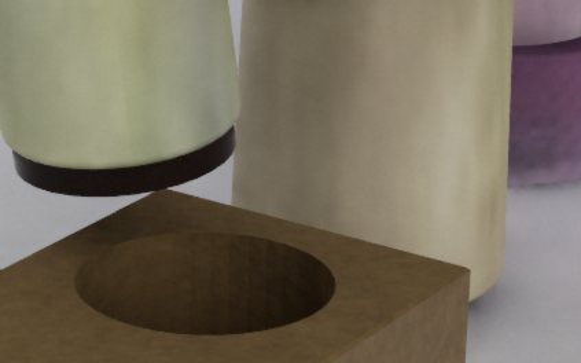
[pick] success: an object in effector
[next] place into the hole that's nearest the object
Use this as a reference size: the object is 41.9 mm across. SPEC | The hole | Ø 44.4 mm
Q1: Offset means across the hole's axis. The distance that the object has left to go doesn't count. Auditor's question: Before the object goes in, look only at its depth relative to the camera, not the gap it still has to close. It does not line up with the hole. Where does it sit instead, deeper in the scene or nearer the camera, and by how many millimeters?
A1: Deeper in the scene, 22.6 mm
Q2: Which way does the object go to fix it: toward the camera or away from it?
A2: Toward the camera, 22.6 mm.
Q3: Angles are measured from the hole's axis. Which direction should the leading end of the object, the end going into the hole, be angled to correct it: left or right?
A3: left
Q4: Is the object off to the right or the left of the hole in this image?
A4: The left
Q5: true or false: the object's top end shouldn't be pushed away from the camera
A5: false
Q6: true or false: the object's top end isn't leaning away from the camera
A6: true
